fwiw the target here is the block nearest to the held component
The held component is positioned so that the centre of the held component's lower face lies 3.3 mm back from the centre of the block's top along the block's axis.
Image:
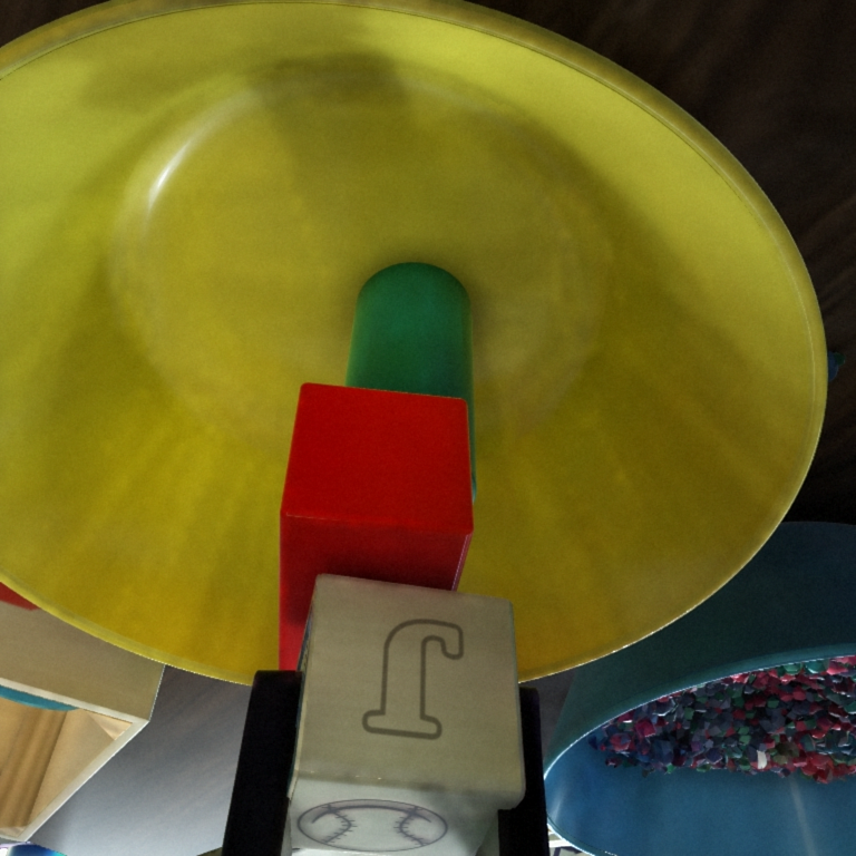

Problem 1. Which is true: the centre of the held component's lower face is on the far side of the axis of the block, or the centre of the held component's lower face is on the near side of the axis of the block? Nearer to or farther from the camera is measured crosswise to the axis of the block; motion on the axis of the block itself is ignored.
Near side
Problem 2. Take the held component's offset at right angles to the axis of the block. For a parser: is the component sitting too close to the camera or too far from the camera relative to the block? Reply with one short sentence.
It is too close to the camera.
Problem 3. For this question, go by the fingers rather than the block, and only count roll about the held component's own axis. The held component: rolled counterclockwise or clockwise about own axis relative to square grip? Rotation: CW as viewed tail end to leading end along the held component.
Clockwise
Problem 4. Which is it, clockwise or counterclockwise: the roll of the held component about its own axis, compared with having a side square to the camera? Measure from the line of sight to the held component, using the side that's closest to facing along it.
Clockwise
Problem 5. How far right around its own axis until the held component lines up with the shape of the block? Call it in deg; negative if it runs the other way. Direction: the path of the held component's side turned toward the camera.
-5.1
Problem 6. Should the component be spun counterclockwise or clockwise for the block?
Counterclockwise
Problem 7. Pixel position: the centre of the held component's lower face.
(398, 630)
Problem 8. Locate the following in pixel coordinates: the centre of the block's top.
(362, 629)
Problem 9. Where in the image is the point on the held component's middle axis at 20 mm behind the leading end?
(393, 751)
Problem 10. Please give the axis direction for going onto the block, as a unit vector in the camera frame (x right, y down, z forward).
[0.02, -0.70, 0.71]
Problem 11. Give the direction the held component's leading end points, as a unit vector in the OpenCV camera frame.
[0.01, -0.71, 0.70]
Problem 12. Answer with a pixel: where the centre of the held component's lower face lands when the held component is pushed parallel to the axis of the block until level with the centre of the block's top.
(399, 613)
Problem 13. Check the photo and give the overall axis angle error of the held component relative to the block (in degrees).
1.0
